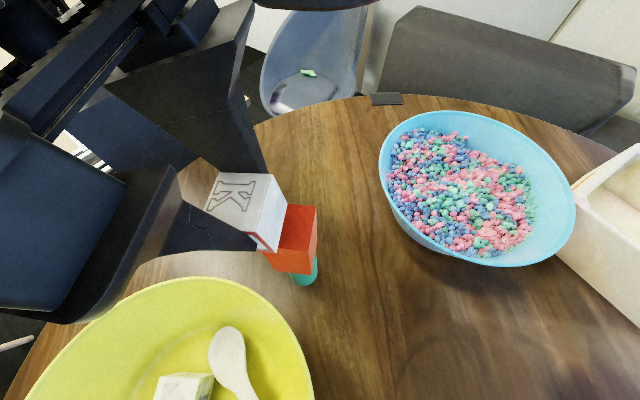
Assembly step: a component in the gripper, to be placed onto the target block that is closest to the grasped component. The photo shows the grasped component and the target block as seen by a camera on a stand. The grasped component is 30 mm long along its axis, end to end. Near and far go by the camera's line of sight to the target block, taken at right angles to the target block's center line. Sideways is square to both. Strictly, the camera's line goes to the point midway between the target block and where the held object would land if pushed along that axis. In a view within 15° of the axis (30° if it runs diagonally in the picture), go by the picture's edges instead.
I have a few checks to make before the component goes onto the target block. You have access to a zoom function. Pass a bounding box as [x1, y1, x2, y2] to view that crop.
[150, 140, 350, 340]
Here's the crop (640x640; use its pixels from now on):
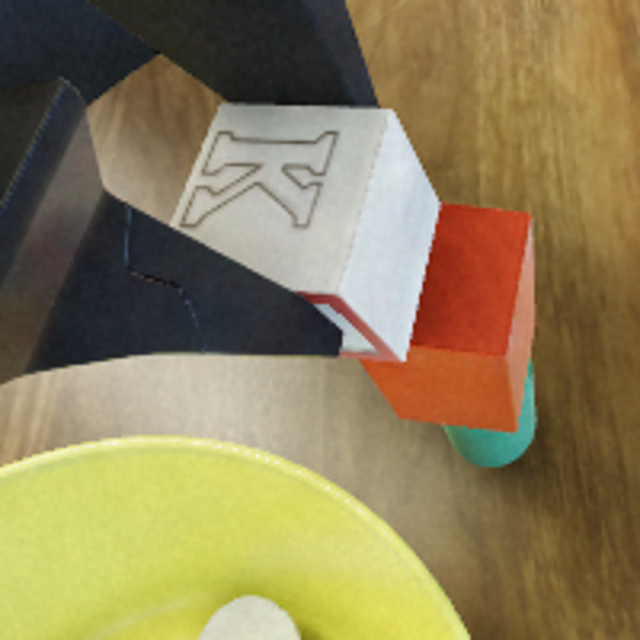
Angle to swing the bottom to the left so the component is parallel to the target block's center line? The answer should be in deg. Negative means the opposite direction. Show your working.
Bottom at (347, 273)
30 mm back along its center line: (274, 189)
If it were straight, that would be at (301, 188)
The difference has a component of 26.2 px to the left
At about 7.34 px/mm, that's 26.2 / 7.34 = 3.6 mm
Its tail end leans asin(3.6 / 30) = 7° that way, so its bottom points to the right
Answer: +7
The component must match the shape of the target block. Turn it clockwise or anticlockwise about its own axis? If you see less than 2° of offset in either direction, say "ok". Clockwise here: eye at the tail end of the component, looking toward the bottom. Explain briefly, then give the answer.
Across its bottom, its midline runs from (324, 355) to (367, 199)
Matched to the target block, that would run from (323, 355) to (368, 199)
So it's rolled about 1° anticlockwise
Answer: ok
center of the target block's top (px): (440, 270)
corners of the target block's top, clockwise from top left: (381, 191), (532, 210), (507, 360), (339, 336)
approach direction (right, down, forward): [-0.01, 0.49, 0.87]
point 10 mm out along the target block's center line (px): (434, 247)
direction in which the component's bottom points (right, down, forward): [0.12, 0.49, 0.86]
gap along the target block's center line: 4.4 mm
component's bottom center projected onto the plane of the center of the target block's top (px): (352, 283)
